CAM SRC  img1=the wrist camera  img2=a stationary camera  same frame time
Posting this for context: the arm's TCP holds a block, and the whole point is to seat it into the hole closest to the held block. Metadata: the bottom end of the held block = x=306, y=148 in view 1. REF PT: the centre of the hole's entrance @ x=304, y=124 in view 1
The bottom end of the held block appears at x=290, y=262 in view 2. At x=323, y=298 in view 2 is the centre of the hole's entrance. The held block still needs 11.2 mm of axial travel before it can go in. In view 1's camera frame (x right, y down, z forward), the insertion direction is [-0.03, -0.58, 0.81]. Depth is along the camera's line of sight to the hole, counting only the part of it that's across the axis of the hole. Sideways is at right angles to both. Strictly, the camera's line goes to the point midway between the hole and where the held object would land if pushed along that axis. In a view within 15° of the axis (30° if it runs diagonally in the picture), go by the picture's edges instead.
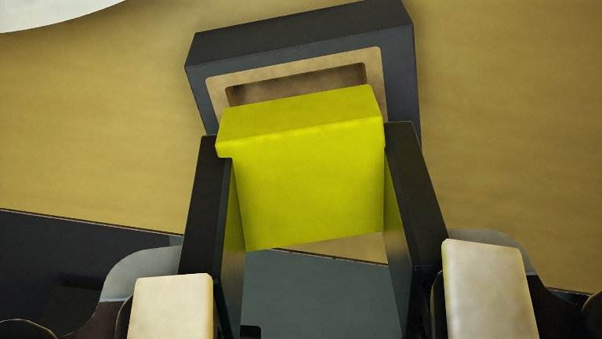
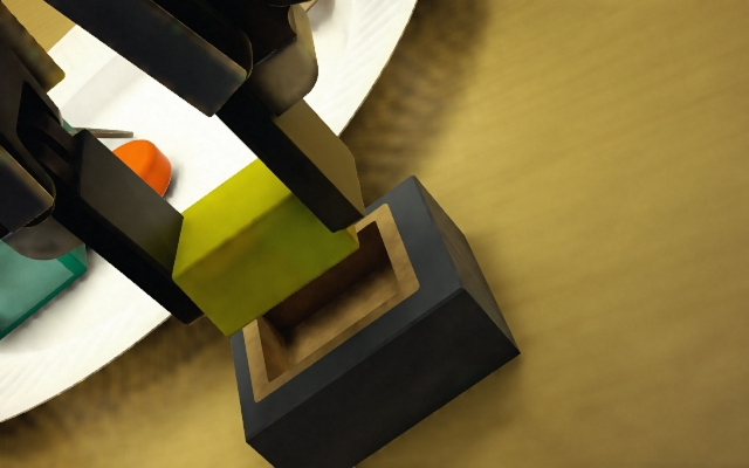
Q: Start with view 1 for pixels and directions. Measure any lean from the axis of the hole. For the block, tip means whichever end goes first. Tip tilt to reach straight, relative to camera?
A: 6° toward the camera.
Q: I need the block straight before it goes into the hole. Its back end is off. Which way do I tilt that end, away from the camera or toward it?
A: Away from the camera.
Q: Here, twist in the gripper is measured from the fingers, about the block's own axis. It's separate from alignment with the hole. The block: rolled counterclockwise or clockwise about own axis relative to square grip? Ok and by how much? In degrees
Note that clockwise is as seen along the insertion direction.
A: Counterclockwise, 6°
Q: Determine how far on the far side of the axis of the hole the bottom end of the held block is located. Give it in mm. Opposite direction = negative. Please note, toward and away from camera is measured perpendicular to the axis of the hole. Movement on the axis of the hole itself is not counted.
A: -0.5
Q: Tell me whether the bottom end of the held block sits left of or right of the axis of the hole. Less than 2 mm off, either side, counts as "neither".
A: neither
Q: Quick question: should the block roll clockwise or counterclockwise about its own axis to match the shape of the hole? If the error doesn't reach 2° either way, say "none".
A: none
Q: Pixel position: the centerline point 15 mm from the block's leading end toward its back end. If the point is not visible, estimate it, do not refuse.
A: x=308, y=184
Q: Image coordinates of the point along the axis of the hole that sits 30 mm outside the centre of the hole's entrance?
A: x=309, y=204
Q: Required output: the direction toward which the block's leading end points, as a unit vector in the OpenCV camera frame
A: [-0.02, -0.50, 0.87]
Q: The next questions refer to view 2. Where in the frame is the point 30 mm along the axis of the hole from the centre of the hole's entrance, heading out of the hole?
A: x=230, y=202
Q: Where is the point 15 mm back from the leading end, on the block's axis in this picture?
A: x=243, y=208
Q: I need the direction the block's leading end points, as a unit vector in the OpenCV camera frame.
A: [0.58, 0.70, 0.43]
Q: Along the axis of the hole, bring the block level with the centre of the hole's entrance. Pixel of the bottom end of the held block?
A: x=323, y=297
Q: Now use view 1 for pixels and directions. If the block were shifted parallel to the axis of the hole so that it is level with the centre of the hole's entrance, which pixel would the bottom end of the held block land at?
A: x=304, y=122
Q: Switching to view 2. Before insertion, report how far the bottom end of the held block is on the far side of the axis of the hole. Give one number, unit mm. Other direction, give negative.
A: 0.4
